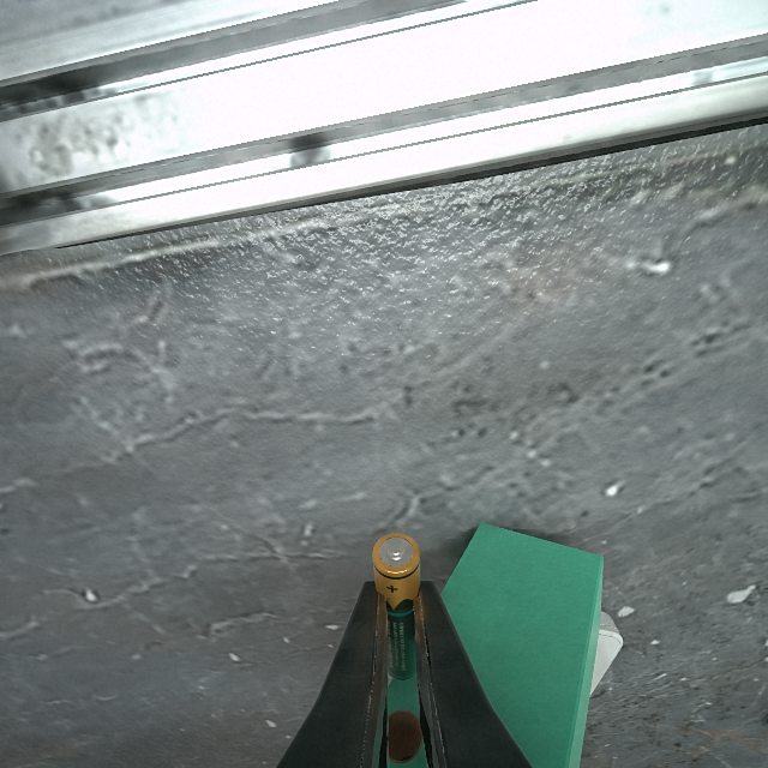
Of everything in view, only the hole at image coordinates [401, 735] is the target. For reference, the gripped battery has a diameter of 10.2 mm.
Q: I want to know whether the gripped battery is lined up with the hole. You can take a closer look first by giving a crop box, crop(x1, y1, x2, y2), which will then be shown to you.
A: crop(270, 408, 630, 768)
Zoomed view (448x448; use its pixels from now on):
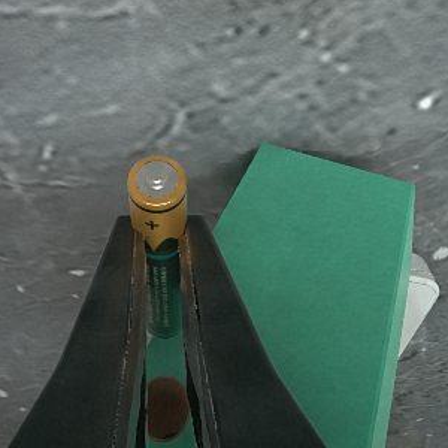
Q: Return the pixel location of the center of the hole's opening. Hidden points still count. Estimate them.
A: (163, 407)
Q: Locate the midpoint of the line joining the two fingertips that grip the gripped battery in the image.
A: (160, 248)
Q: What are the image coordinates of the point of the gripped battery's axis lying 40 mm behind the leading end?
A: (157, 191)
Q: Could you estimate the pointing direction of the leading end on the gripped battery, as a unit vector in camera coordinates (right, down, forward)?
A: [0.05, 0.88, 0.48]
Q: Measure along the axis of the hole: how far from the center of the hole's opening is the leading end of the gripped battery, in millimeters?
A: 17.5 mm
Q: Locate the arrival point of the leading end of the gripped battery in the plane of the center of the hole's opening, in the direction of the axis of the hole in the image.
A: (174, 367)
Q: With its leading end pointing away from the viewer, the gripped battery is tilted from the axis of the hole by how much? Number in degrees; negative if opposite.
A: 10
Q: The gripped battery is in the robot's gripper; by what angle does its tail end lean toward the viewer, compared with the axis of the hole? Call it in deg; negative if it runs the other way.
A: 10
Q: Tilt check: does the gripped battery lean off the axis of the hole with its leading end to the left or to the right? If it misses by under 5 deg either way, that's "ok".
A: ok
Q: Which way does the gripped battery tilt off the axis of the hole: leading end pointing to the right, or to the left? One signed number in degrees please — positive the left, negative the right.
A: 4
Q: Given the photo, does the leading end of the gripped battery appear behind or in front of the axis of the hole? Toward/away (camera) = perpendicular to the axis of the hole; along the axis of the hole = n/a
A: Behind
